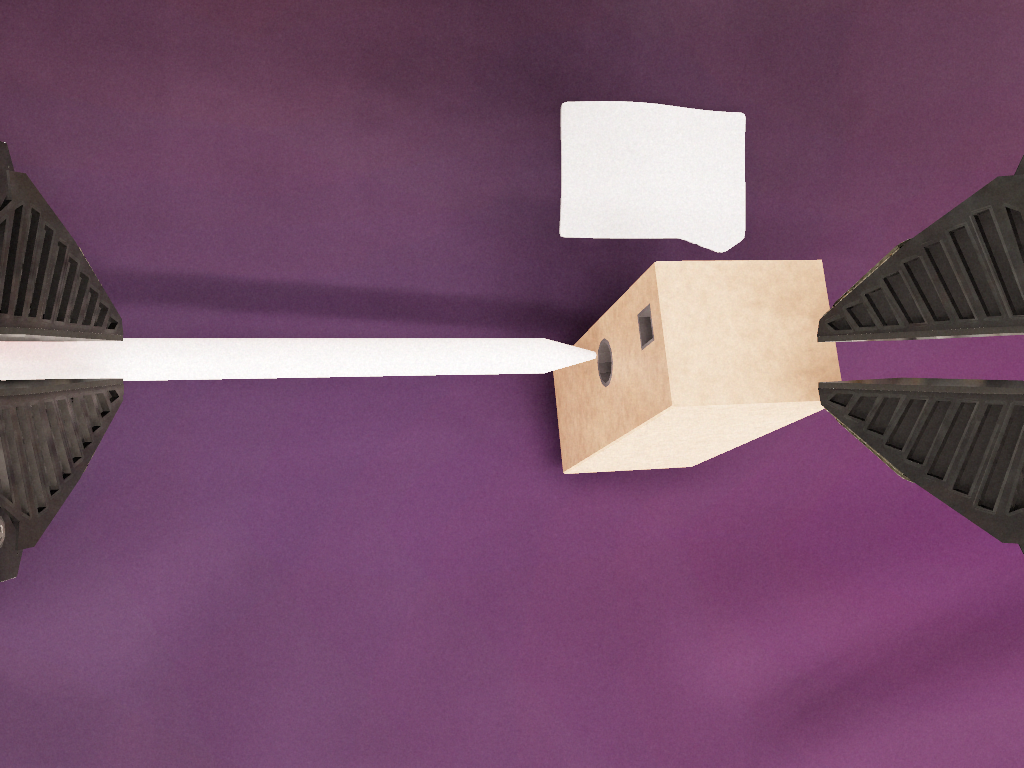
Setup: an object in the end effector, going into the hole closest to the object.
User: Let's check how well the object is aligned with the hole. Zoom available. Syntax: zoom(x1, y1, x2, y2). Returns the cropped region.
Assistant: zoom(470, 260, 640, 430)
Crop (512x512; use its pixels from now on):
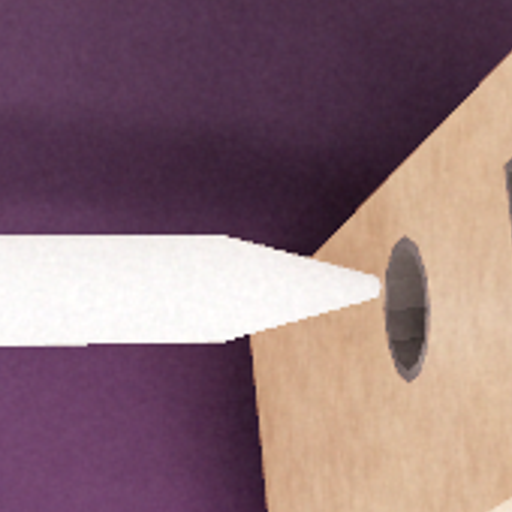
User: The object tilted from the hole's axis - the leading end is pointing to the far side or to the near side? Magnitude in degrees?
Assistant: 14° to the far side
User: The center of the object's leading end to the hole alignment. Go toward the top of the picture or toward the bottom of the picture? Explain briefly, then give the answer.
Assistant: Leading end at [378, 286], hole at [406, 309]
Gap along the axis ≈ 0.3 mm
Pushed straight in, it lands at [381, 286]
Its miss has a component of 23.2 px toward the top of the picture
Scale that way ≈ 12.1 px/mm
Offset = 23.2 / 12.1 = 1.9 mm
Answer: Down
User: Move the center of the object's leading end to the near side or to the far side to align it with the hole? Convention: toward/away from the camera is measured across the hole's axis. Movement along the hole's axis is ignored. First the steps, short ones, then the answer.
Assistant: Leading end at [378, 286], hole at [406, 309]
Gap along the axis ≈ 0.3 mm
Pushed straight in, it lands at [381, 286]
Its miss has a component of 24.2 px to the far side
Scale that way ≈ 3.77 px/mm
Offset = 24.2 / 3.77 = 6.4 mm
Answer: Near side
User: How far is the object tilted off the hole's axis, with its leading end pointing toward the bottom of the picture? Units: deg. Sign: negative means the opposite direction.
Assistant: 1
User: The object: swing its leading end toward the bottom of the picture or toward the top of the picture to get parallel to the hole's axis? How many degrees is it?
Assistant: 1° up
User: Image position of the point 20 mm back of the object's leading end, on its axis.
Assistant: [168, 288]
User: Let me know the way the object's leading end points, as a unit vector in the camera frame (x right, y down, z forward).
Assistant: [0.89, -0.02, 0.46]
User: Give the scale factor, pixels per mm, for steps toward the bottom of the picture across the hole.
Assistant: 12.2
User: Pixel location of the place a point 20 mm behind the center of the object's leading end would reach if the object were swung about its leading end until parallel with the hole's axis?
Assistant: [146, 293]
